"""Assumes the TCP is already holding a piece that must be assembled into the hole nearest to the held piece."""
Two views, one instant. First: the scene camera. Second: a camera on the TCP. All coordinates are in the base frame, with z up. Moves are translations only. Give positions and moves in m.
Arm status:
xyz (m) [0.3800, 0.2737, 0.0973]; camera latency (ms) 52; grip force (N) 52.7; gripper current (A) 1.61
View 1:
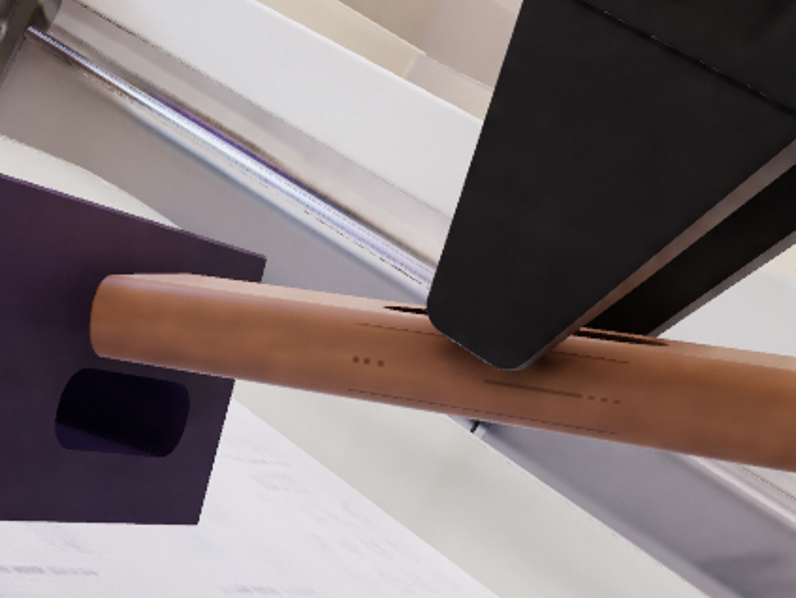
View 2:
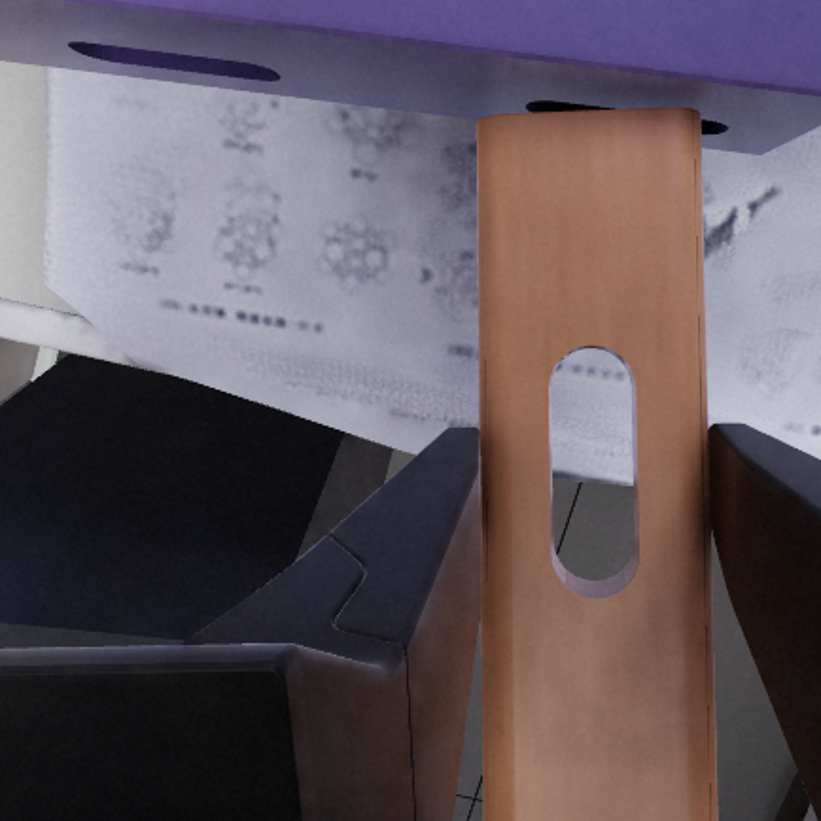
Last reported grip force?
52.7 N
